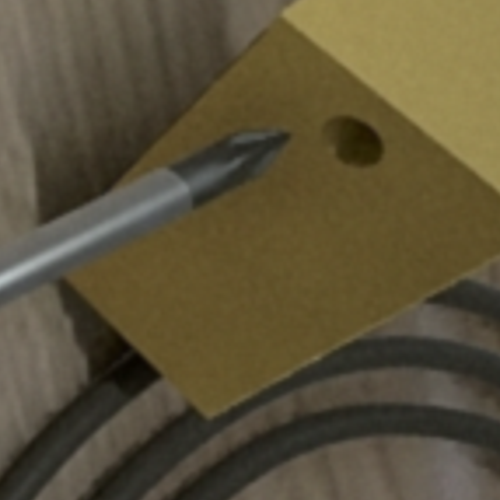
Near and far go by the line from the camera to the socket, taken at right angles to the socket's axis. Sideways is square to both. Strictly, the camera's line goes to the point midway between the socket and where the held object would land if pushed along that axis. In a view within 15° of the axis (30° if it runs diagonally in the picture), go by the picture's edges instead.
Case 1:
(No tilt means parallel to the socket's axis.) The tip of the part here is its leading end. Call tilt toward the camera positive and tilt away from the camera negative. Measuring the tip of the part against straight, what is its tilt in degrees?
+9°
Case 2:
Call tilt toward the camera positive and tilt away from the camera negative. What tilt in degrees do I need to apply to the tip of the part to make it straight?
-9°
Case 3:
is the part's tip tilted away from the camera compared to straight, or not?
no
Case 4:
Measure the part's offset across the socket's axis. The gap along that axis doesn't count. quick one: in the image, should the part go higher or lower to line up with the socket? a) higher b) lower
b
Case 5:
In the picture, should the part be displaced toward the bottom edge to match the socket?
Yes
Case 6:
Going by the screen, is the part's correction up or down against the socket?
The correction is down on the screen.
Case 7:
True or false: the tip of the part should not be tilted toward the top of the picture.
False
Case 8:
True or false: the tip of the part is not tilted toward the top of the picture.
True
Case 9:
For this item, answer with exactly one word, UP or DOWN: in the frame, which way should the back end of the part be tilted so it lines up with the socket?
DOWN
